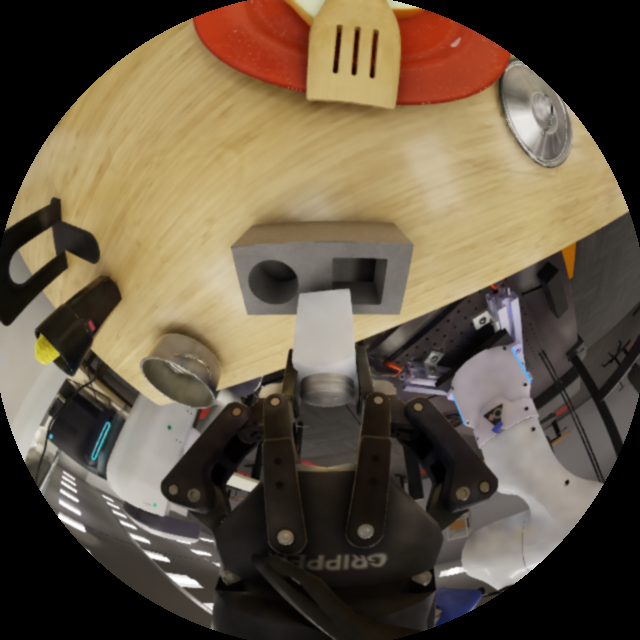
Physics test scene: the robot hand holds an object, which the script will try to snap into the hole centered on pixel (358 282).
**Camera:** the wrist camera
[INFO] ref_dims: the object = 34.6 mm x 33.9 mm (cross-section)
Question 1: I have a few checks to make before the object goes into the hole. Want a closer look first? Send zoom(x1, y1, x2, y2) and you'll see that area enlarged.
zoom(240, 250, 460, 470)
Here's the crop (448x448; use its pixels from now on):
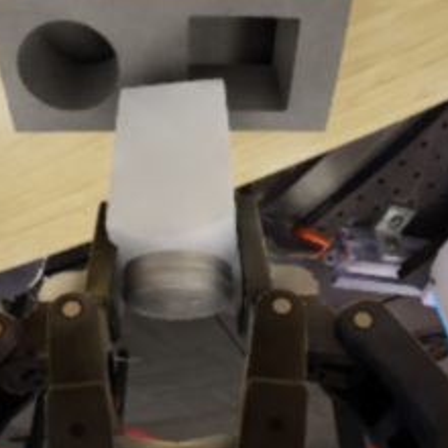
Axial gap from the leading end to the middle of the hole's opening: 0.0094 m
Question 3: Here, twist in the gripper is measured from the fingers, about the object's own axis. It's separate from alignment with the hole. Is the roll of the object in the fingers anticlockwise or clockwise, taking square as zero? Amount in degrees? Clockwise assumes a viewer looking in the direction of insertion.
7.0 degrees anticlockwise
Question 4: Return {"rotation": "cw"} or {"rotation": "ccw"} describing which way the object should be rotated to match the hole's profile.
{"rotation": "cw"}
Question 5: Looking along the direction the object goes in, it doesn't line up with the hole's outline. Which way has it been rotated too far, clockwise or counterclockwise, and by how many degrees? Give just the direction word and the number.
counterclockwise 8.0
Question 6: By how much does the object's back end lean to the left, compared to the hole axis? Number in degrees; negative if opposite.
1.2
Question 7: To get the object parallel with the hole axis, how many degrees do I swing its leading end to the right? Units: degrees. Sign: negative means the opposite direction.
-1.2
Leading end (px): [178, 117]
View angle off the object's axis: 48.2 degrees
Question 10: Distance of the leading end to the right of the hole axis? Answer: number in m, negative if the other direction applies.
-0.0236
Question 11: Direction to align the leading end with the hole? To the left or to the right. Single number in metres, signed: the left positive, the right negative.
-0.0236
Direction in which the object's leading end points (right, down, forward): [0.02, -0.78, 0.63]
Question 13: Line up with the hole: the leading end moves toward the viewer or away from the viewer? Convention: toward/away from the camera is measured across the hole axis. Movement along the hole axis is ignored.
Toward
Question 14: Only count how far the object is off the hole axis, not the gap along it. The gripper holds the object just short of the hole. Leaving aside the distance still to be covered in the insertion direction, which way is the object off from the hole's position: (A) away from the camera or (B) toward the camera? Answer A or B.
A
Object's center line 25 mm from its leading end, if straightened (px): [178, 166]
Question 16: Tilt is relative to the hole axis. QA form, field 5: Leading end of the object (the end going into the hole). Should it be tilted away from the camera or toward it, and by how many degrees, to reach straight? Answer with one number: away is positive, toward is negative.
11.5°
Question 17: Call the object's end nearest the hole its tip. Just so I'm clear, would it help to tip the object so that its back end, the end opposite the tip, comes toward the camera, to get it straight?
Yes
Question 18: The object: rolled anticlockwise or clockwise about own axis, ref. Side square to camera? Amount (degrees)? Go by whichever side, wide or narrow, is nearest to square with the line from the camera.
8.3 degrees anticlockwise
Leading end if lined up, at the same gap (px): [244, 80]
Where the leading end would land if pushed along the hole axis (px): [178, 102]
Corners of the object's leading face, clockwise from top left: [119, 88], [223, 76], [230, 144], [141, 152]
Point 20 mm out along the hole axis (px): [248, 98]
